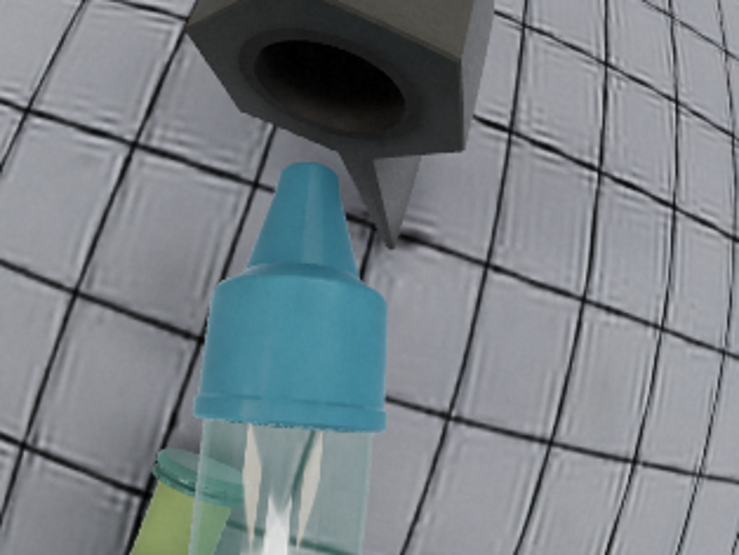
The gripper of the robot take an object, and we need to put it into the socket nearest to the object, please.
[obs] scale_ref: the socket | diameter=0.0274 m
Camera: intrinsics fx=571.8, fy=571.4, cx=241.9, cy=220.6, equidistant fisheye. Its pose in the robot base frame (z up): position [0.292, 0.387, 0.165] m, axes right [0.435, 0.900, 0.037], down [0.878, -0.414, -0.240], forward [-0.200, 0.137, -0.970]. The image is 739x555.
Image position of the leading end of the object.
(309, 173)
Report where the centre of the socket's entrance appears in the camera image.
(328, 90)
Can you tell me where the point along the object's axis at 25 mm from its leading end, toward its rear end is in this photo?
(300, 299)
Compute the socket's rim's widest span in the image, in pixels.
160 px
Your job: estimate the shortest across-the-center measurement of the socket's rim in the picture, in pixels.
77 px
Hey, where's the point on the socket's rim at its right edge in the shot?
(402, 118)
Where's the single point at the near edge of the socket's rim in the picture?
(342, 49)
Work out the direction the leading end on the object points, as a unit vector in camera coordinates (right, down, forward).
[0.11, -0.93, 0.36]
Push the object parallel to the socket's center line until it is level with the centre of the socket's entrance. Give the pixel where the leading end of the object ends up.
(323, 133)
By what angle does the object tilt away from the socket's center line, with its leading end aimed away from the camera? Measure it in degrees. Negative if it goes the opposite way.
+6.8
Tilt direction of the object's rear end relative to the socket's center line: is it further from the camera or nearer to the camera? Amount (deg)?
Nearer, 6.8 degrees
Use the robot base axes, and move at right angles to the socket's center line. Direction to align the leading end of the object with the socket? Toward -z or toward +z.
+z
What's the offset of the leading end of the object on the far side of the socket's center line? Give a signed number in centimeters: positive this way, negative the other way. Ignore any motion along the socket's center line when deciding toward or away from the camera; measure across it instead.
+1.75
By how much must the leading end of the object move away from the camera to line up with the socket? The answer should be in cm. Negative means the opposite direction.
-1.75
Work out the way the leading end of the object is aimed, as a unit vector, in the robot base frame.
[-0.84, 0.53, -0.12]
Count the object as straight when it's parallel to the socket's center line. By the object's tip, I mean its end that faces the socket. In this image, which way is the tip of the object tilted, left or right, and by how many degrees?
Left, 14.7 degrees
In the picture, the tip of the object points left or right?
left
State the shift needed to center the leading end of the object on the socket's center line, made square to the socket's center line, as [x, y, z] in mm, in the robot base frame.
[-1.7, -1.5, 17.5]
